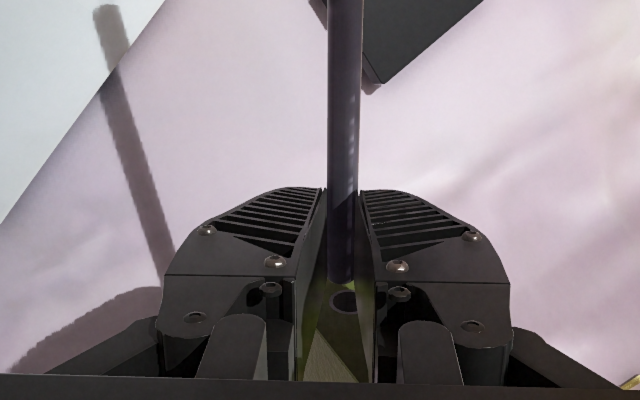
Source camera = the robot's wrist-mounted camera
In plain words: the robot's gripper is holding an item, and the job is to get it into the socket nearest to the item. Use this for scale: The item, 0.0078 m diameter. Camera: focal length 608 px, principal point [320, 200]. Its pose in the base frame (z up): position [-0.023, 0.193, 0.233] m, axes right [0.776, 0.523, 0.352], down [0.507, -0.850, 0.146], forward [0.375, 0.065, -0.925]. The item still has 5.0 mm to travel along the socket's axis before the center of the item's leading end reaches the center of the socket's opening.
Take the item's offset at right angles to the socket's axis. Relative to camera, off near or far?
Far
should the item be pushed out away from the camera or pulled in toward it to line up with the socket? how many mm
pulled in toward the camera, 3.9 mm
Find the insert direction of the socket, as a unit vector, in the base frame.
[0.63, -0.72, -0.29]
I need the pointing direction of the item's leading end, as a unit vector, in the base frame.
[0.62, -0.73, -0.28]
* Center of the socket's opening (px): [349, 301]
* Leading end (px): [340, 278]
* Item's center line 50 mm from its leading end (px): [343, 102]
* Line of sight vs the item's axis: 56 deg
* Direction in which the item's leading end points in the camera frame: [0.00, 0.89, 0.45]
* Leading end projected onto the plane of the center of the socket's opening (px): [340, 292]
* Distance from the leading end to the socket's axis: 4.6 mm
